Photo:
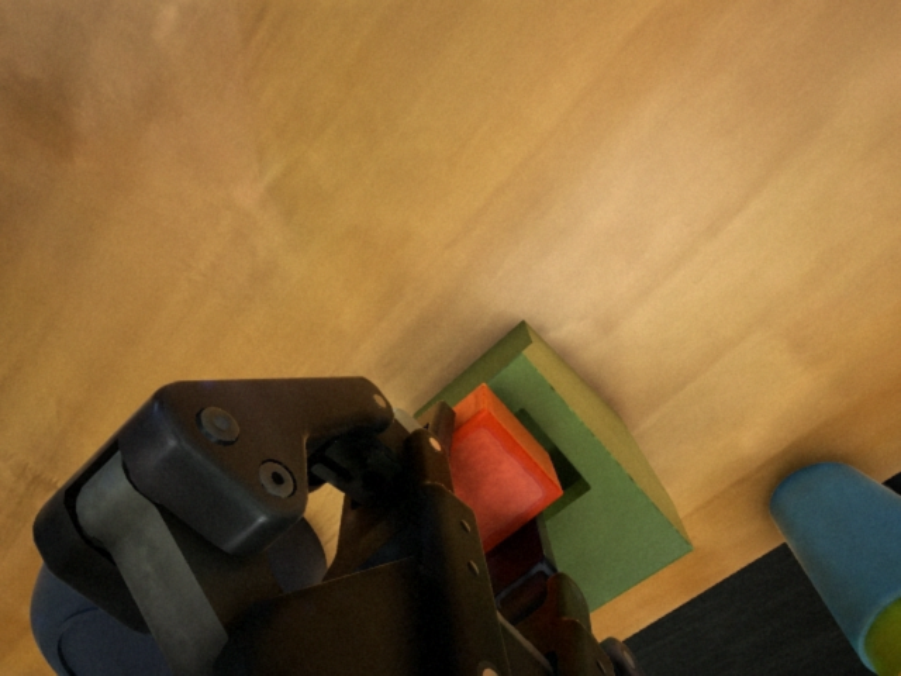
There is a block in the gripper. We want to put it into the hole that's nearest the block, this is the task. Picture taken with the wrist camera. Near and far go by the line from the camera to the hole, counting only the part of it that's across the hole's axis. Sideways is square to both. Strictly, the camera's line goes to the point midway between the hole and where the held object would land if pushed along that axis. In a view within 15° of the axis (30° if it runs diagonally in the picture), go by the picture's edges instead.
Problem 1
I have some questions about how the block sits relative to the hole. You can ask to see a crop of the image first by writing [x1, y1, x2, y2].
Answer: [380, 260, 710, 590]
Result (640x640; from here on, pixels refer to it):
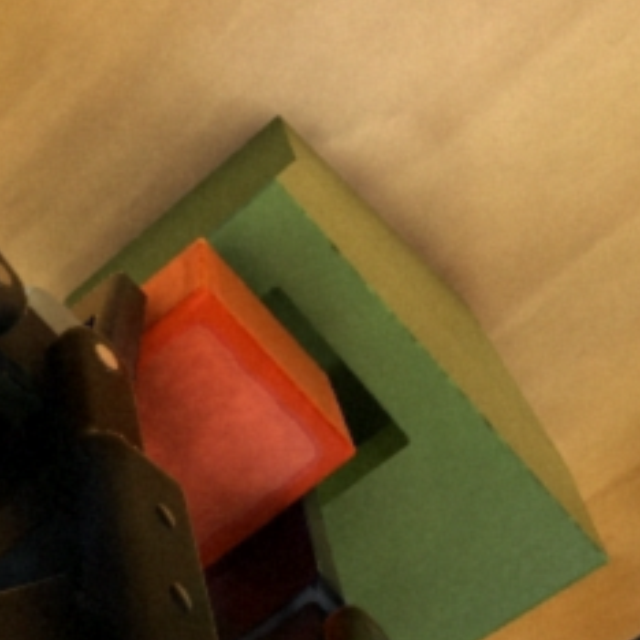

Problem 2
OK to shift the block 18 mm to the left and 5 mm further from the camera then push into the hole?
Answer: Not yet. That move goes the wrong way. Swing the block's rear end 15 degrees to the left, pivoting on its leading end. Move the block 18 mm to the right and 5 mm further from the camera. Then slide it straight in.
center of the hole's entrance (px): (267, 420)
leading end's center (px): (189, 368)
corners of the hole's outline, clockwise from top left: (133, 399), (277, 283), (413, 442), (257, 552)
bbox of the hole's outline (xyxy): [133, 283, 413, 552]
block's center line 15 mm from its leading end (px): (191, 403)
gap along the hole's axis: 10 mm
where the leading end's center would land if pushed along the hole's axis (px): (200, 352)
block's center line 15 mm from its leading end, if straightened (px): (170, 395)
